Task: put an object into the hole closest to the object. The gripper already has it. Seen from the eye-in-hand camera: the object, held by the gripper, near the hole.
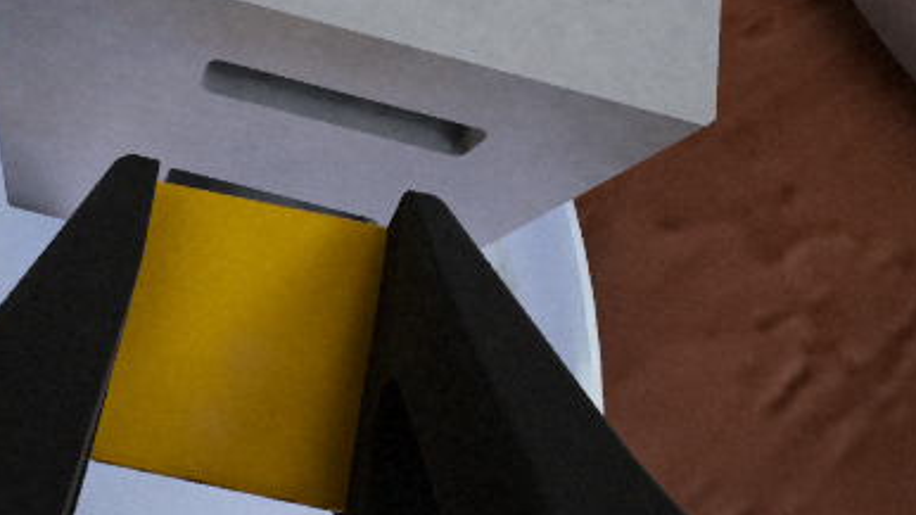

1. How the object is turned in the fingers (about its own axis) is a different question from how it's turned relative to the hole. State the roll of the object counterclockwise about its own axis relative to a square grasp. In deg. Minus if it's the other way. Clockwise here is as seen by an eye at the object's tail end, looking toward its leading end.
+7
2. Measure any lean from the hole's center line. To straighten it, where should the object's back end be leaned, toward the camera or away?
It should be leaned toward the camera.
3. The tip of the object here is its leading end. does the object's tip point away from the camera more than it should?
no
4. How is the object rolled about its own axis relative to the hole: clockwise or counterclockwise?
Counterclockwise
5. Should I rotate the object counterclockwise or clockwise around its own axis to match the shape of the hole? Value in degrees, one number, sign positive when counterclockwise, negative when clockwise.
-7
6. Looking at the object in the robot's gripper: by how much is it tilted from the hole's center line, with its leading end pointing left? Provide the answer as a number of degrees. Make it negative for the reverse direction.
+1
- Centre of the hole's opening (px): (341, 110)
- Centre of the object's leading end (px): (269, 207)
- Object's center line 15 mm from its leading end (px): (234, 385)
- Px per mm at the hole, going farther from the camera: 4.1
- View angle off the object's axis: 78°
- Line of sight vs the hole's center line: 69°
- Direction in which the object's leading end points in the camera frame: [0.19, -0.93, 0.32]
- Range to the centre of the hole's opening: 9.7 cm
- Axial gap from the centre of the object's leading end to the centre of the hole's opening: 10.2 mm
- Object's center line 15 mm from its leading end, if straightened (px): (232, 383)
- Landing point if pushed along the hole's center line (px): (292, 99)
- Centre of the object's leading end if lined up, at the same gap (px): (320, 218)
